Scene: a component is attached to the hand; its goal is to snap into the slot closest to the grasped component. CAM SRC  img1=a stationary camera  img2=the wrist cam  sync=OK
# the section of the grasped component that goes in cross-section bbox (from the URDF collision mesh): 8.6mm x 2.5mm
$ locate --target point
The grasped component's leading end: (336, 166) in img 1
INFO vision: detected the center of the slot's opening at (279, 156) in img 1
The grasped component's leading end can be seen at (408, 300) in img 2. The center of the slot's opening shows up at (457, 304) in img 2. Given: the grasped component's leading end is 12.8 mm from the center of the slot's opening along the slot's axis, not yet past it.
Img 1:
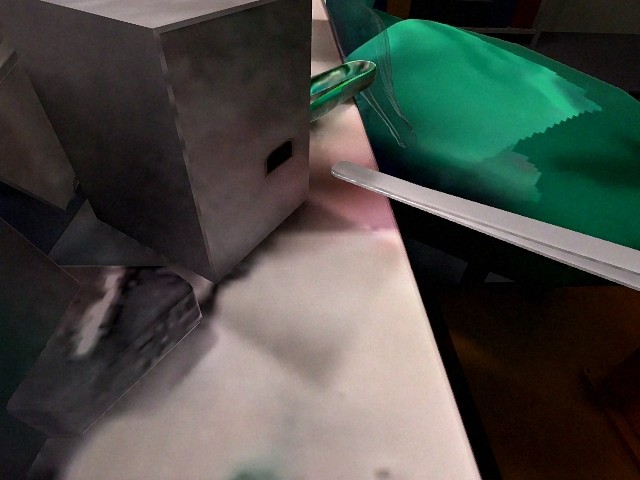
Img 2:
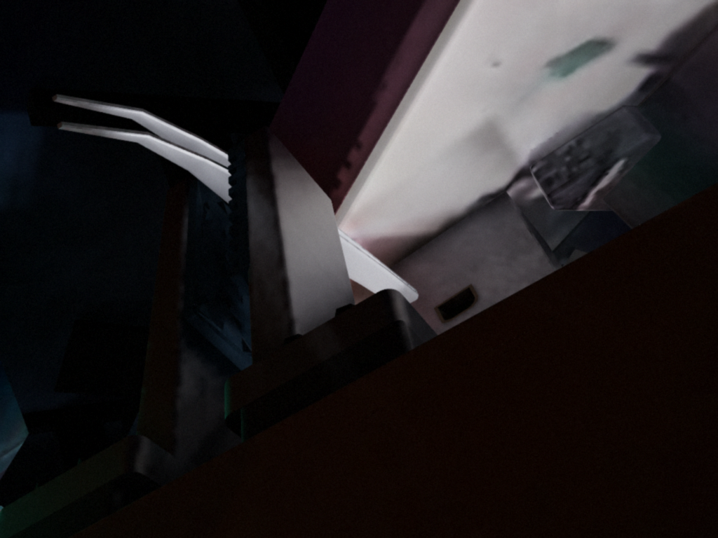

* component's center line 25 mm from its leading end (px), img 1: (417, 193)
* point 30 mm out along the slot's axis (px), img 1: (377, 191)
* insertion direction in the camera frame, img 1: [-0.86, -0.38, 0.35]
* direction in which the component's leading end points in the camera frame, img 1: [-0.85, -0.36, 0.38]
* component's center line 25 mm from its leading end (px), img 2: (374, 277)
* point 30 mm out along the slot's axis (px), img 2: (419, 276)
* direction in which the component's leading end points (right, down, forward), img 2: [0.44, 0.28, 0.85]
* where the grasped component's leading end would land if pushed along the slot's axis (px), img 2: (425, 311)
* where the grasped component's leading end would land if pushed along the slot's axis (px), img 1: (299, 153)
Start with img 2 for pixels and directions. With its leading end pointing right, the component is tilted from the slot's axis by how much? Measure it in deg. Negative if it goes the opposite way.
-1
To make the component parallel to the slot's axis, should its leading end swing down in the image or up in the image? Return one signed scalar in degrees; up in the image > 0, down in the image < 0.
-1
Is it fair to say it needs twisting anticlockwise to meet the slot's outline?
Yes
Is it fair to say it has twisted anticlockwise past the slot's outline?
No
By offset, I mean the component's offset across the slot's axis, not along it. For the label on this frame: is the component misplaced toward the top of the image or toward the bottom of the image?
Bottom
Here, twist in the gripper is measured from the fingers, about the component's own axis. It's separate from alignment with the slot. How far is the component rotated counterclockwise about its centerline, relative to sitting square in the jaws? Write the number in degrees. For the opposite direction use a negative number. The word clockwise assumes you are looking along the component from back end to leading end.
-2
